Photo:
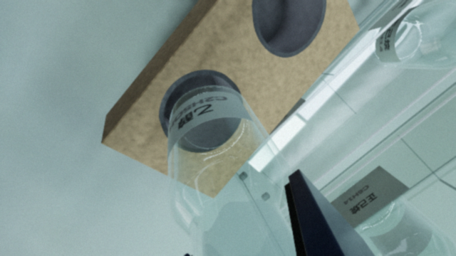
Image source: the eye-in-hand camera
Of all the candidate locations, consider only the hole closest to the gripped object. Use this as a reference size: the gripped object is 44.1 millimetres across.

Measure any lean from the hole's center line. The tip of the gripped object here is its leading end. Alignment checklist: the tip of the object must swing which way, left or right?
left

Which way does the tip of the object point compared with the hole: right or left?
Right

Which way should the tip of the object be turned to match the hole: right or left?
Left

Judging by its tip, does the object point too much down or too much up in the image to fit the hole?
up

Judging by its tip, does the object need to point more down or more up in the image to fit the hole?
down

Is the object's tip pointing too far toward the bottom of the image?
No
